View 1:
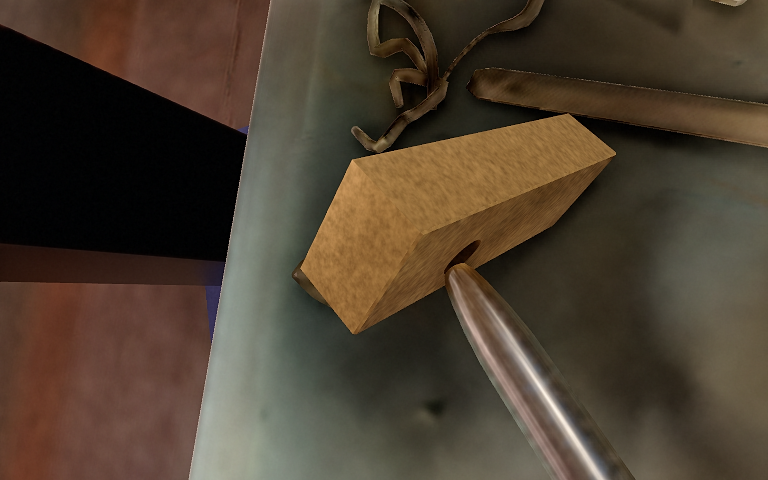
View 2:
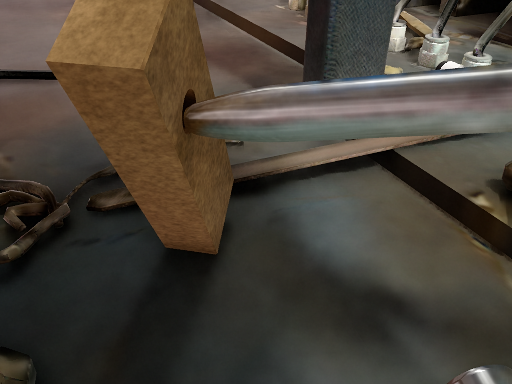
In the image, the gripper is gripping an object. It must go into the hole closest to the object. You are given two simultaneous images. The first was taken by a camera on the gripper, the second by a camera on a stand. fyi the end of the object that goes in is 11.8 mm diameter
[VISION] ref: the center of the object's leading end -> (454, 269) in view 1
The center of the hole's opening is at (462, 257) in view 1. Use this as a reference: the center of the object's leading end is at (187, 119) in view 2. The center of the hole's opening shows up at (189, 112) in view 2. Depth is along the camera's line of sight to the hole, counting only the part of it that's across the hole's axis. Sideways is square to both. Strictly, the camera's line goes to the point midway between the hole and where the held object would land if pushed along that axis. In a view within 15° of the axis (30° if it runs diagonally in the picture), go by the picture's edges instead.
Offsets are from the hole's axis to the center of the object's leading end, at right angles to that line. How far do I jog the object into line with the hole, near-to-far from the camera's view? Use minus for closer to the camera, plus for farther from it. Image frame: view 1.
-1.1 mm
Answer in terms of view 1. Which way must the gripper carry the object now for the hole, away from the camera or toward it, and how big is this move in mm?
Toward the camera, 1.1 mm.
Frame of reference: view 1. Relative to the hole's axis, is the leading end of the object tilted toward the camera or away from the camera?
Away
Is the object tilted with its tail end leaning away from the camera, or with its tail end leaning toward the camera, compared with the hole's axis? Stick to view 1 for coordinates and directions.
Toward
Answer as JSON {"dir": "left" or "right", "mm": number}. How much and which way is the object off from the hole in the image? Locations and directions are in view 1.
{"dir": "left", "mm": 3.8}
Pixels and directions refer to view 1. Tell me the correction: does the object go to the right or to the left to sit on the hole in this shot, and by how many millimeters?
To the right, 3.8 millimeters
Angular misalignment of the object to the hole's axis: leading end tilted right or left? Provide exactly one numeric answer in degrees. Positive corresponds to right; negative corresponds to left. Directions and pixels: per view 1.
+9
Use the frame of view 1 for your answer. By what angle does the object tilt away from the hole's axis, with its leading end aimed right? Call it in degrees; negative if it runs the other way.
+9
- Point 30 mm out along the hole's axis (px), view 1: (547, 345)
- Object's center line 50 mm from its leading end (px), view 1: (572, 451)
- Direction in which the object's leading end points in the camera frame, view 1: [-0.44, -0.75, 0.50]
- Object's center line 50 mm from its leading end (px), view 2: (374, 109)
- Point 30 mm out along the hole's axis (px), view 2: (296, 122)
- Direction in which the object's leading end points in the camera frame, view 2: [-0.93, 0.00, 0.37]
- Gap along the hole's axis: 0.6 mm
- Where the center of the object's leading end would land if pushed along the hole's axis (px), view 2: (185, 119)
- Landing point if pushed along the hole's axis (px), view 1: (452, 267)
